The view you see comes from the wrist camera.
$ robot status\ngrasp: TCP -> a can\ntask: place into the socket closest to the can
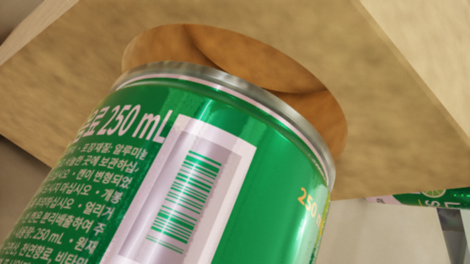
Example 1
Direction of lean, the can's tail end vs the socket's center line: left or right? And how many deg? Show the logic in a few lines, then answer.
Leading end at (219, 144)
20 mm back along its center line: (182, 225)
If it were straight, that would be at (183, 226)
The difference has a component of 1.2 px left
At about 5.14 px/mm, that's 1.2 / 5.14 = 0.2 mm
Its tail end leans asin(0.2 / 20) = 1° that way, so its leading end points right
So: 1 degree left

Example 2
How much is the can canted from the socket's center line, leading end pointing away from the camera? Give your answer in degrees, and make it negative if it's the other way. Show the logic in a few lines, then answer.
Leading end at (219, 144)
20 mm back along its center line: (182, 225)
If it were straight, that would be at (183, 226)
The difference has a component of 0.7 px closer to the camera
At about 1.67 px/mm, that's 0.7 / 1.67 = 0.4 mm
Its tail end leans asin(0.4 / 20) = 1° that way, so its leading end points farther from the camera
So: 1

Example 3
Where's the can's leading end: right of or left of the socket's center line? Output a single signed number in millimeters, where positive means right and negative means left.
0.8

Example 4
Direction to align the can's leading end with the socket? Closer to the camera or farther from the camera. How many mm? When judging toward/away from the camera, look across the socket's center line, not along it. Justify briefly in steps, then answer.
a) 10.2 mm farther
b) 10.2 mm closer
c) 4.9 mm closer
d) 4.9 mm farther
Leading end at (219, 144), socket at (230, 112)
Gap along the axis ≈ 11.5 mm
Pushed straight in, it lands at (237, 103)
Its miss has a component of 11.4 px closer to the camera
Scale that way ≈ 2.35 px/mm
Offset = 11.4 / 2.35 = 4.9 mm
So: d

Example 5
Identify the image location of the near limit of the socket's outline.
(261, 40)

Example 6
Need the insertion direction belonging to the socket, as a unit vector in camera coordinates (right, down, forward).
[0.34, -0.79, 0.50]

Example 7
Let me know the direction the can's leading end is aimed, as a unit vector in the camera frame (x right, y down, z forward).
[0.35, -0.78, 0.52]

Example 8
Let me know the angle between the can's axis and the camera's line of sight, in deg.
60

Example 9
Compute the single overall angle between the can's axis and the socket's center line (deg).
1
